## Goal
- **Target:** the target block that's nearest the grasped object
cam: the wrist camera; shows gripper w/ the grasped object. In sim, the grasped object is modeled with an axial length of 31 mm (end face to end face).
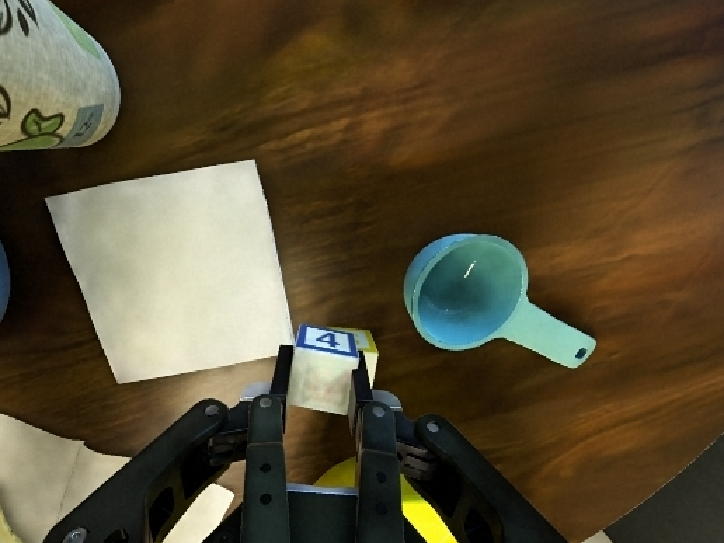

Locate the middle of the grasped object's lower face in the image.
[322, 353]
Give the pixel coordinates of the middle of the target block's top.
[349, 373]
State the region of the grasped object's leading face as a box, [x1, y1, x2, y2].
[291, 322, 354, 382]
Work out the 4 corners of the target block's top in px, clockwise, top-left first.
[326, 348], [379, 353], [371, 398], [320, 394]
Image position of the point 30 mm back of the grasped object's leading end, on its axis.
[322, 381]
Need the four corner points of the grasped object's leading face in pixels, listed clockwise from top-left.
[299, 322], [354, 332], [343, 382], [291, 373]
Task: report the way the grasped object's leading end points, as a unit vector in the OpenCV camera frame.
[0.03, -0.21, 0.98]
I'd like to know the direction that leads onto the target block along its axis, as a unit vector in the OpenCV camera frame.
[0.00, -0.29, 0.96]
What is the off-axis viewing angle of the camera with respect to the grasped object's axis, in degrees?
25°
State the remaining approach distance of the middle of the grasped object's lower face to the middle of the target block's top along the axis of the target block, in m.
0.002 m
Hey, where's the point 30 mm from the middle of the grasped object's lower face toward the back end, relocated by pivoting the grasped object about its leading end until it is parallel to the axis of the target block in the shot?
[324, 385]
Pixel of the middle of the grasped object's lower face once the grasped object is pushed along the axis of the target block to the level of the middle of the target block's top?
[322, 351]
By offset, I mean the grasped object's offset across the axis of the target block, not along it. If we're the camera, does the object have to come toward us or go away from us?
away from us
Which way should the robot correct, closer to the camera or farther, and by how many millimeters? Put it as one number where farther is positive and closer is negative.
+16 mm
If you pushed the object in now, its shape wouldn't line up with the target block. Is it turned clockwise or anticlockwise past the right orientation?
It's turned clockwise past it.
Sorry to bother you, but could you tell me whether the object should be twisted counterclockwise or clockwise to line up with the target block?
Counterclockwise
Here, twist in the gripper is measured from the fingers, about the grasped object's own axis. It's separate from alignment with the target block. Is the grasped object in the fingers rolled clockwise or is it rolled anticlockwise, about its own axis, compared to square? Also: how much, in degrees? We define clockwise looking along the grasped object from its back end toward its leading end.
clockwise, 6°
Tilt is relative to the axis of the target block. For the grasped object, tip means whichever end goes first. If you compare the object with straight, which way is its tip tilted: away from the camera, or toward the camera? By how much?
Away from the camera, 5 degrees
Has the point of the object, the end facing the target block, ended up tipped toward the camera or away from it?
Away from it
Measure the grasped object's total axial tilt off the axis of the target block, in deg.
5°
